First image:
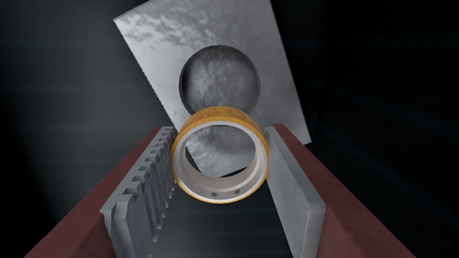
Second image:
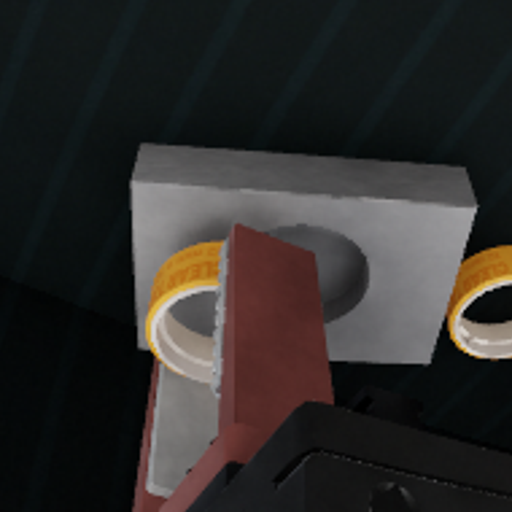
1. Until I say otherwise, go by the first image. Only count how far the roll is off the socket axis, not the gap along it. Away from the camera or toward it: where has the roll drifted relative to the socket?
Away from it

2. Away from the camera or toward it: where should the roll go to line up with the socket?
Toward it
